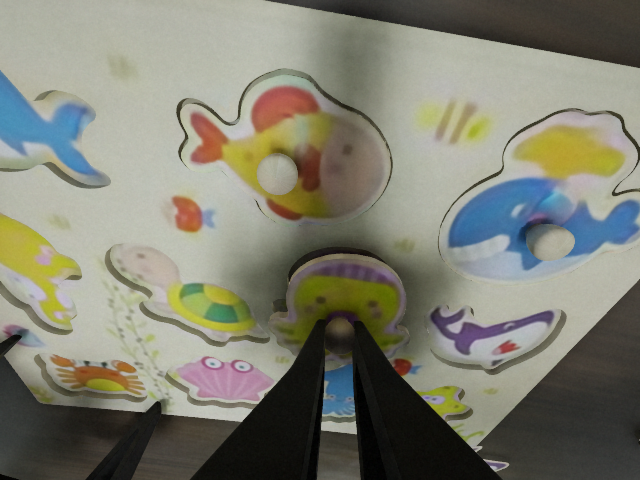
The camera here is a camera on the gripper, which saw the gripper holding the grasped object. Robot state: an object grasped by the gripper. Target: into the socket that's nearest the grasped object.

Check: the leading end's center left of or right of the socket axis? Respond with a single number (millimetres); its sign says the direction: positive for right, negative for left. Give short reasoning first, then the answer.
Leading end at (341, 315), socket at (337, 302)
Gap along the axis ≈ 12.5 mm
Pushed straight in, it lands at (340, 295)
Its miss has a component of 2.5 px right
Scale that way ≈ 2.18 px/mm
Offset = 2.5 / 2.18 = 1.1 mm
Final answer: 1.1
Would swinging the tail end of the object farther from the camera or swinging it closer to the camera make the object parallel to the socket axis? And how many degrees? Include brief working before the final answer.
If it were straight, the object would be seen about 47° from end-on
It's seen about 44° from end-on
Its tail end leans 47 - 44 = 3° closer to the camera, so its leading end points farther from the camera
Final answer: Farther, 3 degrees
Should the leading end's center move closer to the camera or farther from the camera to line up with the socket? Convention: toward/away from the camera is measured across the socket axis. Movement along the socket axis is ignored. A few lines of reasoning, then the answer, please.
Leading end at (341, 315), socket at (337, 302)
Gap along the axis ≈ 12.5 mm
Pushed straight in, it lands at (340, 295)
Its miss has a component of 7.8 px closer to the camera
Scale that way ≈ 1.61 px/mm
Offset = 7.8 / 1.61 = 4.8 mm
Final answer: Farther
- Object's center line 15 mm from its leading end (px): (342, 345)
